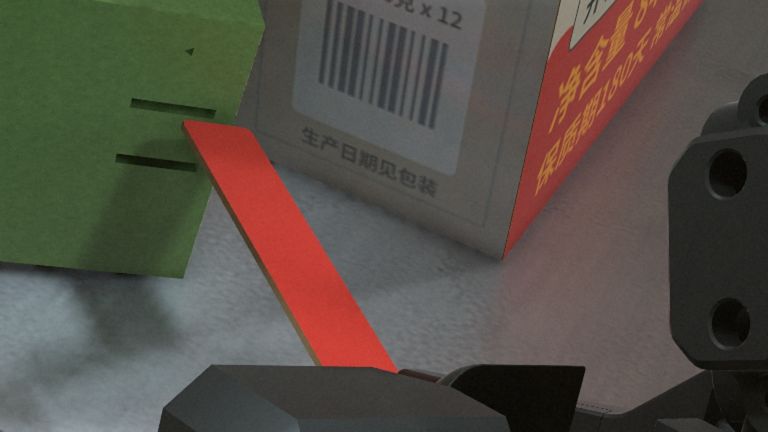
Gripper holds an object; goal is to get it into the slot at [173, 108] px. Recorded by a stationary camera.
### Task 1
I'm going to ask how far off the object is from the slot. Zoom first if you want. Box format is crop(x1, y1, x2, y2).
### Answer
crop(110, 40, 420, 350)
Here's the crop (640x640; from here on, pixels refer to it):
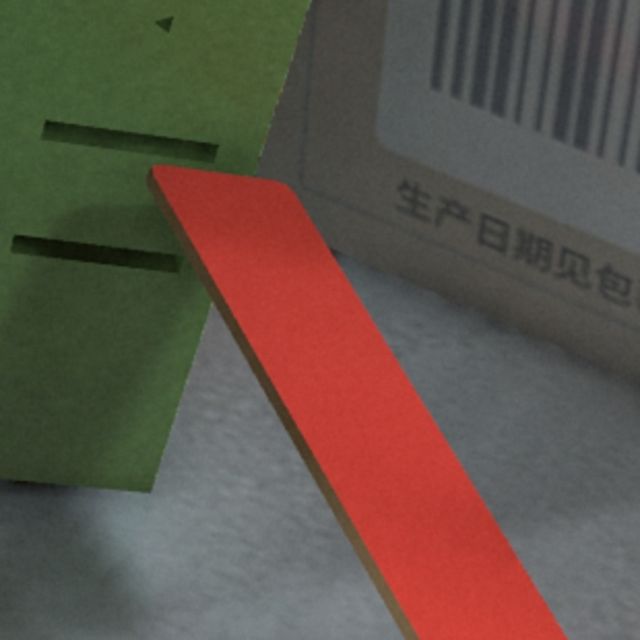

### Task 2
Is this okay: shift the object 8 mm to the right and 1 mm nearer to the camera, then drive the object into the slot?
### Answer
Not yet. That move goes the wrong way. Swing the object's back end 13° to the left and 8° nearer to the camera, pivoting on its leading end. Turn it 11° anticlockwise, as seen from its back end. Shift the object 8 mm to the left and 1 mm nearer to the camera. Then push it straight in.

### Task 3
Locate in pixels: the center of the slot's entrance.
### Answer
(130, 142)

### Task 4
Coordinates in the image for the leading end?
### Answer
(215, 178)

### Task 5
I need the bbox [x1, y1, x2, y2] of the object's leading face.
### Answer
[141, 162, 286, 193]

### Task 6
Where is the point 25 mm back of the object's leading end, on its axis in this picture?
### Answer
(304, 328)

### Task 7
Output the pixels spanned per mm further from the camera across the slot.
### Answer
7.2

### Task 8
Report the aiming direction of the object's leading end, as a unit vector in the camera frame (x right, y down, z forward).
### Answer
[-0.44, -0.67, 0.60]

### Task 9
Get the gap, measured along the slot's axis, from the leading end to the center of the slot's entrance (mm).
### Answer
8

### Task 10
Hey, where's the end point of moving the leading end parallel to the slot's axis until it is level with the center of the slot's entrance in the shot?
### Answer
(206, 137)
